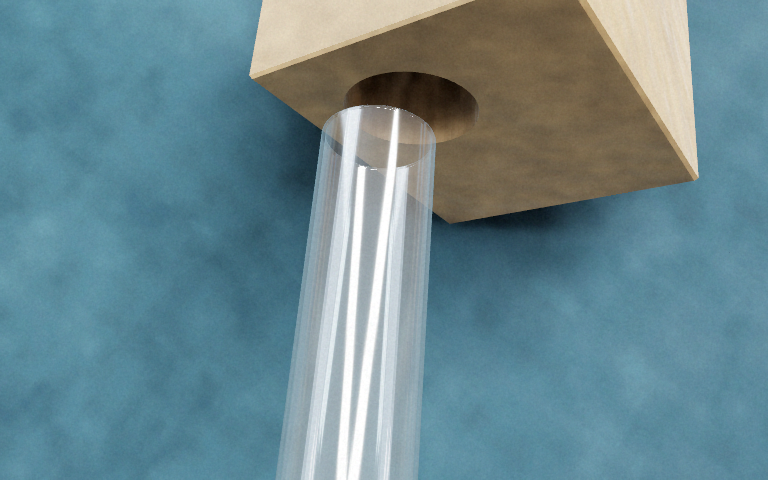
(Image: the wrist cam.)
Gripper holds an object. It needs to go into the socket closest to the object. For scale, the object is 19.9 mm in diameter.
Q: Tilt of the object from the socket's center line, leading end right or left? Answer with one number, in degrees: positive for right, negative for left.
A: -1
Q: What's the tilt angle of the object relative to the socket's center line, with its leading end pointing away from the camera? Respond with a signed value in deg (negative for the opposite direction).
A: 5
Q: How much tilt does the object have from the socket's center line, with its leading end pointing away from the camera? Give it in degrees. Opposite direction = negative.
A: 5
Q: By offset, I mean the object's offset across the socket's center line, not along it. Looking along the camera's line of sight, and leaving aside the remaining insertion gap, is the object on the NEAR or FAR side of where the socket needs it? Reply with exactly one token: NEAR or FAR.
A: FAR
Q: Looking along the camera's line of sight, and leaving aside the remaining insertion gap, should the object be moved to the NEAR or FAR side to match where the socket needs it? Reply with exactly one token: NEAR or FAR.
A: NEAR
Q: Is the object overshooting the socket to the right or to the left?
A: left
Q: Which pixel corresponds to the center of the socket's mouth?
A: (411, 110)
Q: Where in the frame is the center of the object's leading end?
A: (378, 138)
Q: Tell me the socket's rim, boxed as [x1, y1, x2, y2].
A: [343, 71, 479, 144]
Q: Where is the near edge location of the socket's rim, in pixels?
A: (416, 72)
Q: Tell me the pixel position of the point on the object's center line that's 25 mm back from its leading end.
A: (366, 268)
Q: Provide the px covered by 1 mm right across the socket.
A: 5.8
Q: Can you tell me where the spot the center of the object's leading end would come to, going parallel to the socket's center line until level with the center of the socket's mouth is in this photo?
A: (380, 118)
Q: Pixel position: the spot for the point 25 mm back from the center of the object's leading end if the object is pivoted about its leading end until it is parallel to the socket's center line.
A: (364, 273)
